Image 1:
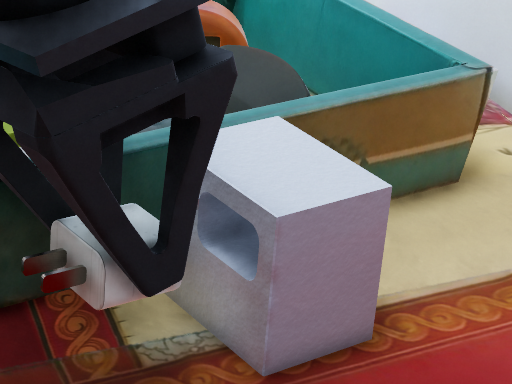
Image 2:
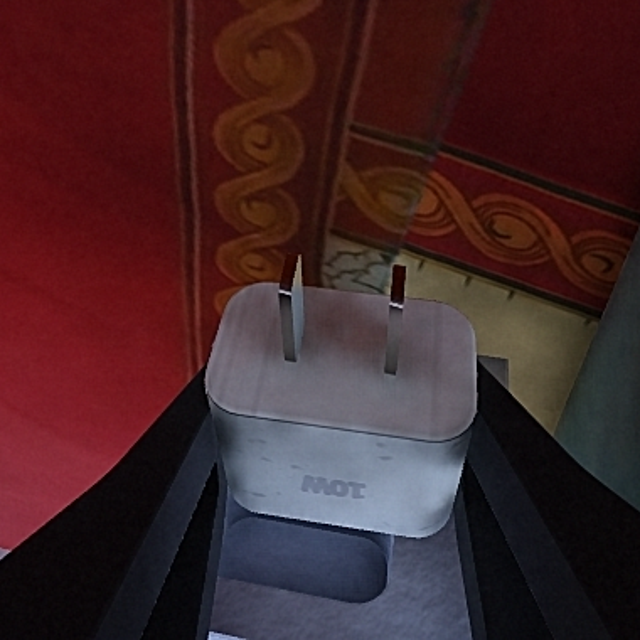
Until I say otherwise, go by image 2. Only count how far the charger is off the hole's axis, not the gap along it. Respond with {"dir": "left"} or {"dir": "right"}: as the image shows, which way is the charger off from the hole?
{"dir": "right"}
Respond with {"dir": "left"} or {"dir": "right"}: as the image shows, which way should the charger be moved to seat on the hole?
{"dir": "left"}
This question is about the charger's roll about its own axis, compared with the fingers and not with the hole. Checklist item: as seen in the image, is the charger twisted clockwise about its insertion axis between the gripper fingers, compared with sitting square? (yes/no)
Yes
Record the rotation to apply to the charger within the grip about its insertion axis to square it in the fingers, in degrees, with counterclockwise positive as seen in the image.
+8°
